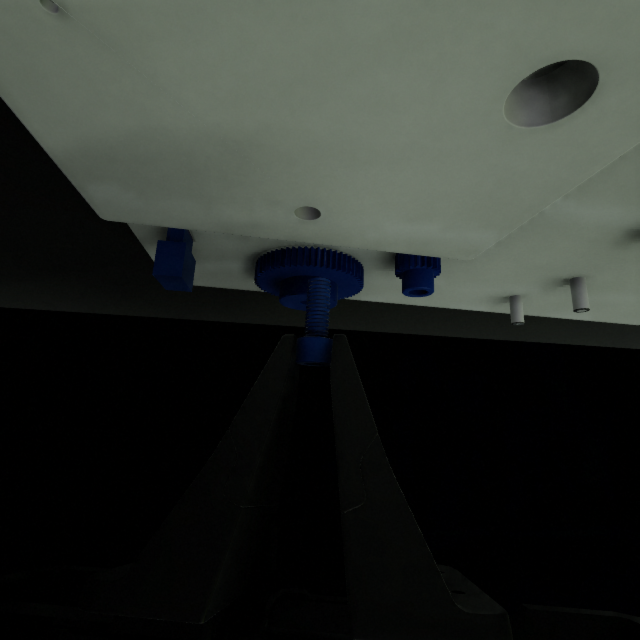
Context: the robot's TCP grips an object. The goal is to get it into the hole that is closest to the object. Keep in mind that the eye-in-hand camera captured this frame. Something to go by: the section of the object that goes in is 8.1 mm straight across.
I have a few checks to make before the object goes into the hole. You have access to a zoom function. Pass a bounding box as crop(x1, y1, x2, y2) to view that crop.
crop(230, 180, 460, 410)
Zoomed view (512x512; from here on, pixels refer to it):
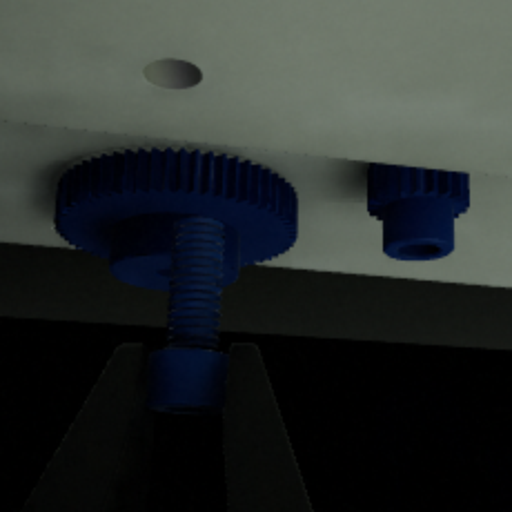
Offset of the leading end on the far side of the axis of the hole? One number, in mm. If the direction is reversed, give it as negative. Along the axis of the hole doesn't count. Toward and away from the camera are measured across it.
+4.3
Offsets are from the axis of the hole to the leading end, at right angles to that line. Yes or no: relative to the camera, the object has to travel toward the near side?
Yes
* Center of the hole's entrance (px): (172, 75)
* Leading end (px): (199, 225)
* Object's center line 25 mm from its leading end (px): (189, 387)
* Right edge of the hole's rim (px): (201, 77)
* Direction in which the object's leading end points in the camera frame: [0.05, -0.97, 0.23]
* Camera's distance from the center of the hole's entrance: 13.2 cm
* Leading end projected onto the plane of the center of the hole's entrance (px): (205, 91)
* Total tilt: 1.3°
